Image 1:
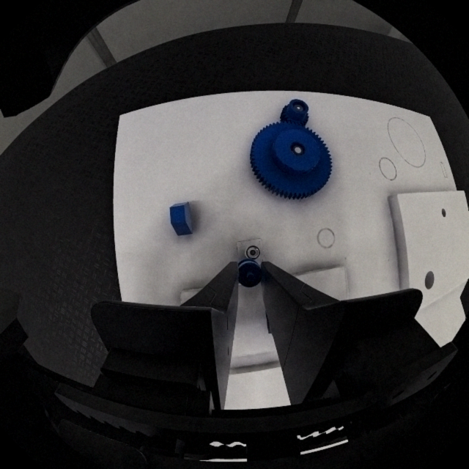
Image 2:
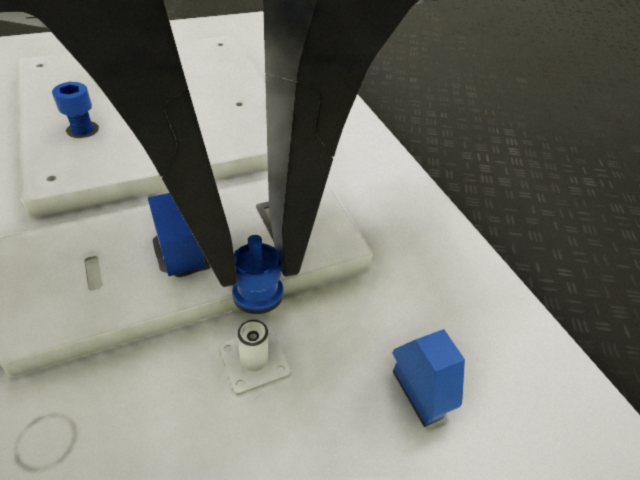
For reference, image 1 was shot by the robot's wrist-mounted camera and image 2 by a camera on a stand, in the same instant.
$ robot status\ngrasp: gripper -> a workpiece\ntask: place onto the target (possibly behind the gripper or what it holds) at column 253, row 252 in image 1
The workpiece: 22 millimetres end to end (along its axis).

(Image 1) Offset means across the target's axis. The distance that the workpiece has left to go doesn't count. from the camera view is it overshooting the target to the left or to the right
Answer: to the left
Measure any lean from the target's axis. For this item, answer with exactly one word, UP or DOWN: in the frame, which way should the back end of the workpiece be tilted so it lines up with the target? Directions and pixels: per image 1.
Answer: UP
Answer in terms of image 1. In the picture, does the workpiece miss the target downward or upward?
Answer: It misses downward in the picture.
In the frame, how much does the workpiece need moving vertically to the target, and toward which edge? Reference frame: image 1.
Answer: 11 mm, toward the top edge
